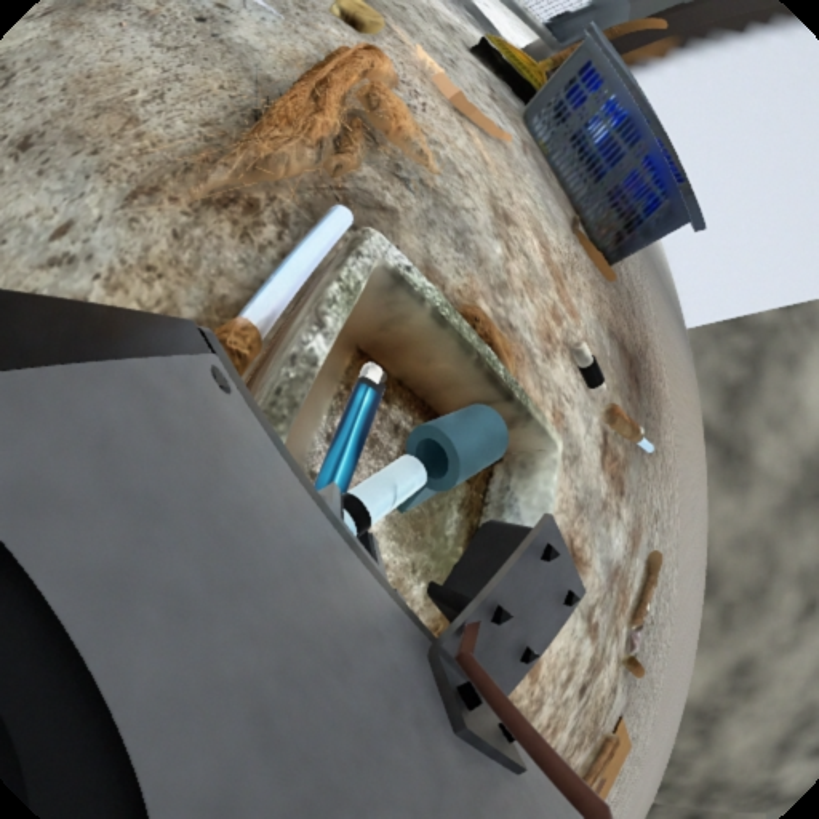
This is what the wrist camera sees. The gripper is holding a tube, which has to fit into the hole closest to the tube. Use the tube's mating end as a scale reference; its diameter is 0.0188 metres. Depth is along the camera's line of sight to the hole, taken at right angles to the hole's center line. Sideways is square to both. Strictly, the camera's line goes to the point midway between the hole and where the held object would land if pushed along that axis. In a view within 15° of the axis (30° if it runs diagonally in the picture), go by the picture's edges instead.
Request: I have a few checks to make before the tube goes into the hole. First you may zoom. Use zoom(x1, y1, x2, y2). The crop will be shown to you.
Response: zoom(280, 370, 500, 590)
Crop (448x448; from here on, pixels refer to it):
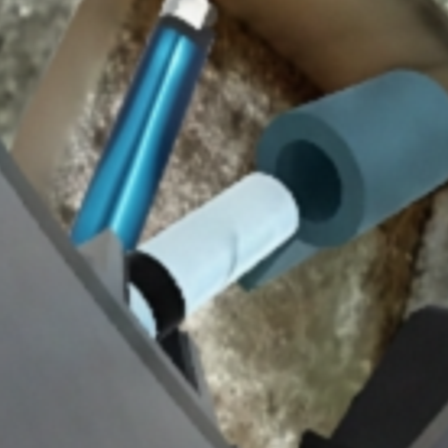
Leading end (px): [269, 206]
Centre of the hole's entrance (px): [307, 181]
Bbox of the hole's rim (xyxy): [275, 139, 342, 223]
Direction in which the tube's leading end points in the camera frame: [0.61, -0.33, 0.72]
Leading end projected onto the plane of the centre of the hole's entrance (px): [280, 200]
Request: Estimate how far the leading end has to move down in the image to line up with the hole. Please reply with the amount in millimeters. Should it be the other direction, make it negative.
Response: -1
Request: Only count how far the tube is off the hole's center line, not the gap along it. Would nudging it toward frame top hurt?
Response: No
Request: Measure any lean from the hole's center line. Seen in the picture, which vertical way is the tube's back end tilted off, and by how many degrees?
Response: Down, 8°
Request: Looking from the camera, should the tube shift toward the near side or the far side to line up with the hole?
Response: Near side
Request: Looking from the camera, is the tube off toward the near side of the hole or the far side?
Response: Far side
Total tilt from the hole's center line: 8°
